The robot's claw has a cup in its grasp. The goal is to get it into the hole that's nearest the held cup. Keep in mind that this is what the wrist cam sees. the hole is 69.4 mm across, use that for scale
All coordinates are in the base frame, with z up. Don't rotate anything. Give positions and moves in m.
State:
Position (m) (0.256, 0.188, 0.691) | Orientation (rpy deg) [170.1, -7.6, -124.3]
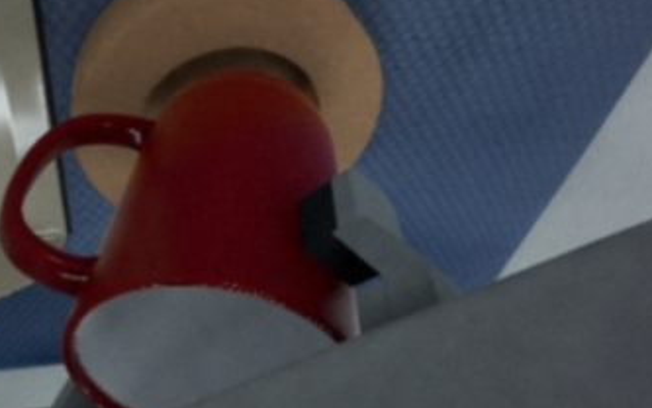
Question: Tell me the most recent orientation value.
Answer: [170.1, -7.6, -124.3]
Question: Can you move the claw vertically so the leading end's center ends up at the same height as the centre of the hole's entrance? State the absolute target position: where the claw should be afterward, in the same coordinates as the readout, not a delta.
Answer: (0.256, 0.188, 0.682)
